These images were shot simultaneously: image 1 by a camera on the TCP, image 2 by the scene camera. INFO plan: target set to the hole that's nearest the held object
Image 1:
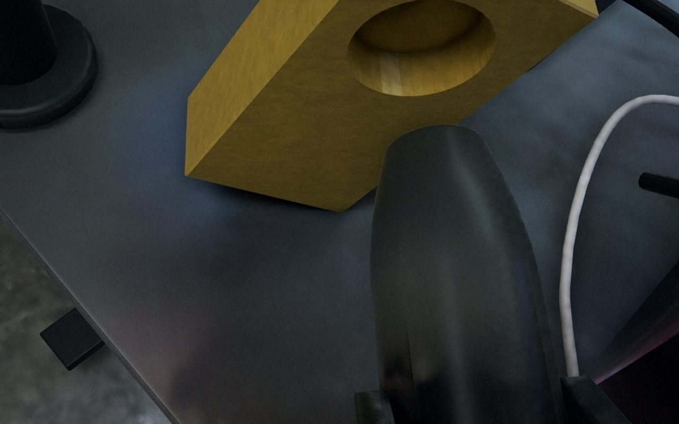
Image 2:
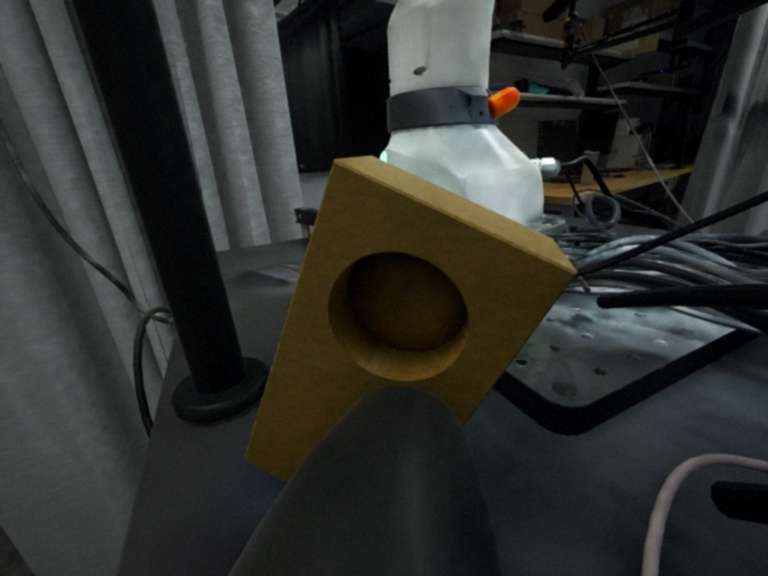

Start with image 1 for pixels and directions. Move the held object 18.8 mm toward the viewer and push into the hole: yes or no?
No. Tilt the held object's back end 4° toward the viewer, pivoting on its leading end. Then make that move, and guide it straight in.
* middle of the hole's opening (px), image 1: (420, 51)
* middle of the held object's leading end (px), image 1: (433, 146)
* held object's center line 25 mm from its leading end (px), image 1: (446, 238)
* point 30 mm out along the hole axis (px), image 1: (435, 159)
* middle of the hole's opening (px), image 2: (394, 321)
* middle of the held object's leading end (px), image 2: (407, 425)
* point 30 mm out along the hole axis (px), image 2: (353, 403)
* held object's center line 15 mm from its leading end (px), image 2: (393, 489)
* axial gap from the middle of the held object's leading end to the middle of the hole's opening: 15.1 mm
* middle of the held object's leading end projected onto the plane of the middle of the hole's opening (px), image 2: (418, 383)
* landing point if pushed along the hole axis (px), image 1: (426, 97)

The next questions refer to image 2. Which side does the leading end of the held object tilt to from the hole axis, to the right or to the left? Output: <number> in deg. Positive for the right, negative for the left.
-3
